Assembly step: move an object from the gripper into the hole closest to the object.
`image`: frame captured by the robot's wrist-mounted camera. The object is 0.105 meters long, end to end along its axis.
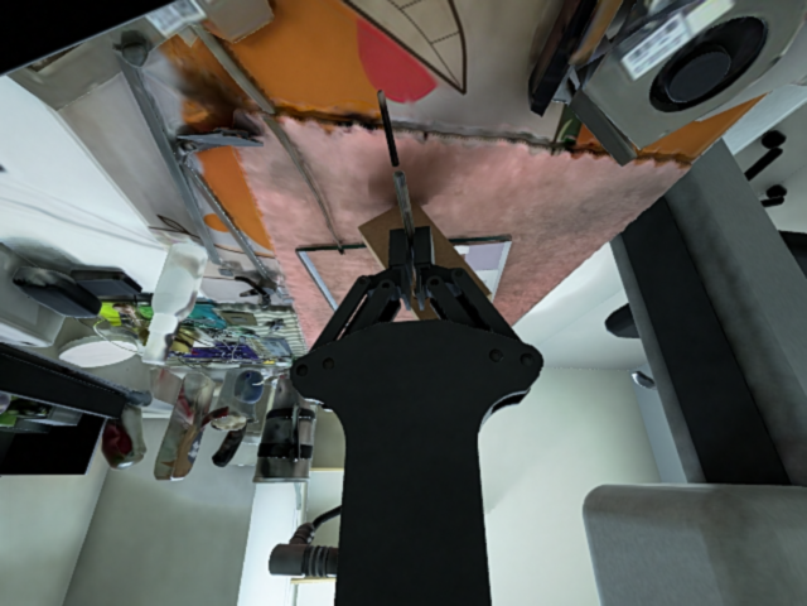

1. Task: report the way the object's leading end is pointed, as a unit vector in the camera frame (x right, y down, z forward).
[0.16, 0.57, 0.80]
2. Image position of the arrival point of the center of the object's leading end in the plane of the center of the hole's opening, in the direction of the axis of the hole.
(425, 311)
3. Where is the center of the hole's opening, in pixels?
(421, 291)
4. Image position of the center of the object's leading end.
(421, 293)
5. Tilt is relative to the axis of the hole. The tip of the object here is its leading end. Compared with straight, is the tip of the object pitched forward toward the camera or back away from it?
The tip is pitched forward toward the camera.
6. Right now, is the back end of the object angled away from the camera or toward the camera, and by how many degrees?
Away from the camera, 9 degrees
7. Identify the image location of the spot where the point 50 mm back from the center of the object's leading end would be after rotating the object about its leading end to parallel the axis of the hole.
(410, 238)
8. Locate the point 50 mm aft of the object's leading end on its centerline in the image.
(407, 225)
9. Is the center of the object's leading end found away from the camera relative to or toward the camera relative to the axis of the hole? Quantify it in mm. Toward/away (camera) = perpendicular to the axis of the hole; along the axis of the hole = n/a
toward, 14.6 mm
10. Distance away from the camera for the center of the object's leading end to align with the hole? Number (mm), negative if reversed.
14.6
